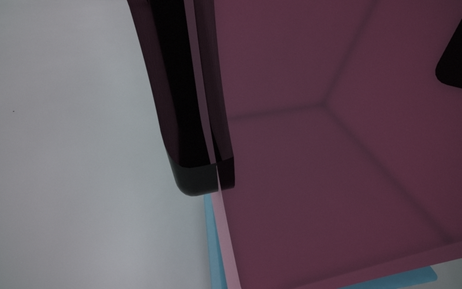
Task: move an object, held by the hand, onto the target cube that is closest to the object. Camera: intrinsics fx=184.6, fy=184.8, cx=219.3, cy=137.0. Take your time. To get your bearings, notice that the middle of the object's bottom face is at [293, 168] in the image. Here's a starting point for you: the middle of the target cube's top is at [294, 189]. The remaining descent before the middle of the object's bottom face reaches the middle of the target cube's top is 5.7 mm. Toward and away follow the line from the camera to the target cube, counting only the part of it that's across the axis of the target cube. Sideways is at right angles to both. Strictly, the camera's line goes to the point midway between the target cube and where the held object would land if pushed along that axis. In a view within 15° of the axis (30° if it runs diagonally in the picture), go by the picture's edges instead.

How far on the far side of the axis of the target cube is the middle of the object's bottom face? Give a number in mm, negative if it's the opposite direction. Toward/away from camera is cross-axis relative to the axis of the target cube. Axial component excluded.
2.9
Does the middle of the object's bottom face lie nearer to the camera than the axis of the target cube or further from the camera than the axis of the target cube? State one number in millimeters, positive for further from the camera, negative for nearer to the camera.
2.9
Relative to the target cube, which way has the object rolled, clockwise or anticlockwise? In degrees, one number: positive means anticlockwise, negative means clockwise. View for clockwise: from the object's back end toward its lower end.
4
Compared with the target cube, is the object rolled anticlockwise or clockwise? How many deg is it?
4° anticlockwise
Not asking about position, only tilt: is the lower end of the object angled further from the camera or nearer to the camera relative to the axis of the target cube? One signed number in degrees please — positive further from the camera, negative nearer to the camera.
5
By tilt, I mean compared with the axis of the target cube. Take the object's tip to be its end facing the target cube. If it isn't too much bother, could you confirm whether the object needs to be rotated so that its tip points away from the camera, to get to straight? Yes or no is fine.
No
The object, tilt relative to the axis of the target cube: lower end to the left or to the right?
Right
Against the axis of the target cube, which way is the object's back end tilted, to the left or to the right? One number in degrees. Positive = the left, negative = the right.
2
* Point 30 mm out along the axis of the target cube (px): [339, 127]
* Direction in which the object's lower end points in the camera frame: [0.02, 0.67, 0.75]
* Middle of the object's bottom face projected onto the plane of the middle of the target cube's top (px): [288, 177]
